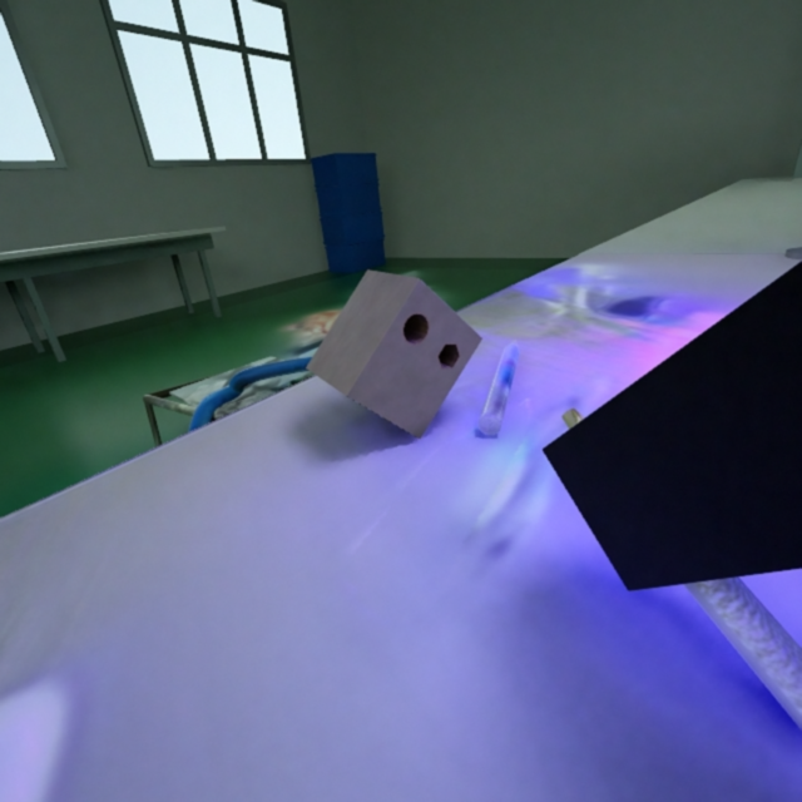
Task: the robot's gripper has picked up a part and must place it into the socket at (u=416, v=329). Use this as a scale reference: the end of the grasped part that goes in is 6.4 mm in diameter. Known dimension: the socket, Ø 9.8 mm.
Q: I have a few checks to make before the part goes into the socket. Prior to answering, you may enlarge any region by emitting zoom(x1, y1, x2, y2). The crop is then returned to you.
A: zoom(300, 260, 590, 550)
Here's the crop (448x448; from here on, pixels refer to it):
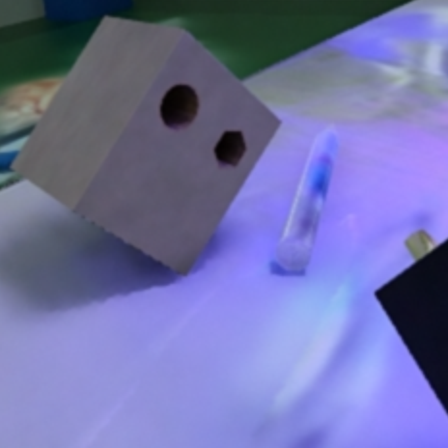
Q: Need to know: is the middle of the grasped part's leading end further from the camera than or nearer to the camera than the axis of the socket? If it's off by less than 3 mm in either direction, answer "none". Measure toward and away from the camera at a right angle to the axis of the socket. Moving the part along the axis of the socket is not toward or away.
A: none
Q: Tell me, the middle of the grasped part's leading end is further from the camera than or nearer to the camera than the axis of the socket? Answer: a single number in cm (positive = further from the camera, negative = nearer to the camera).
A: -0.20
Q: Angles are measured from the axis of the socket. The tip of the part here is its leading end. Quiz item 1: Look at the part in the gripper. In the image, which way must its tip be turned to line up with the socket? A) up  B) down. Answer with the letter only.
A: B
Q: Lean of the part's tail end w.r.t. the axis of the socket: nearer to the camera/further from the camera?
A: Further
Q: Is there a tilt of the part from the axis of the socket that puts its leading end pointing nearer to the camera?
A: Yes
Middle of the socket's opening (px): [179, 107]
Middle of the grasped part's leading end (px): [411, 233]
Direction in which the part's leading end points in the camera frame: [-0.48, -0.76, 0.44]
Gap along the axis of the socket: 6.45 cm
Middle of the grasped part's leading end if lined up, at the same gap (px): [438, 191]
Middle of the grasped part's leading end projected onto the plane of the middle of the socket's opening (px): [161, 134]
